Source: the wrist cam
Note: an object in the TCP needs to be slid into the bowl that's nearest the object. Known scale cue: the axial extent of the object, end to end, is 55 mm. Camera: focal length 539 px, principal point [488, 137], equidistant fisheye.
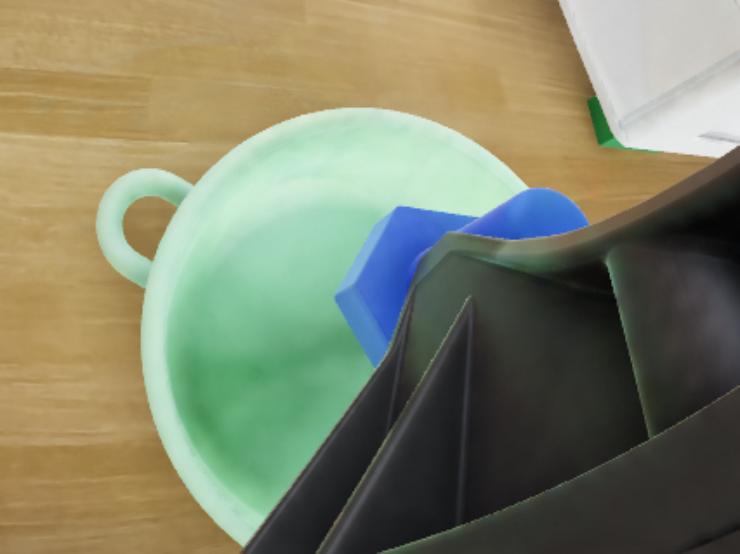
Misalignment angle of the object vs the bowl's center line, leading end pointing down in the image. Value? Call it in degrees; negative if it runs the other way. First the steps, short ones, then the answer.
Leading end at [420, 303]
10 mm back along its center line: [439, 295]
If it were straight, that would be at [440, 298]
The difference has a component of 2.6 px up in the image
At about 3.97 px/mm, that's 2.6 / 3.97 = 0.7 mm
Its rear end leans asin(0.7 / 10) = 4° that way, so its leading end points down in the image
Answer: 4
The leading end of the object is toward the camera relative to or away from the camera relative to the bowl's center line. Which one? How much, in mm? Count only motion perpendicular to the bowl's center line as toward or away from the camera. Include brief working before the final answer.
Leading end at [420, 303], bowl at [414, 345]
Gap along the axis ≈ 18.3 mm
Pushed straight in, it lands at [390, 312]
Its miss has a component of 15.4 px toward the camera
Scale that way ≈ 3.0 px/mm
Offset = 15.4 / 3.0 = 5.1 mm
Answer: toward, 5.1 mm
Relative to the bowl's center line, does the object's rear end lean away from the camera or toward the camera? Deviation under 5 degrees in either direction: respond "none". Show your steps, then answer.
If it were straight, the object would be seen about 30° from end-on
It's seen about 31° from end-on
Its rear end leans 31 - 30 = 1° away from the camera, so its leading end points toward the camera
Answer: none
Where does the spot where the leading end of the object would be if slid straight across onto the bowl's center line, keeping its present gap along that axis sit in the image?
[447, 340]
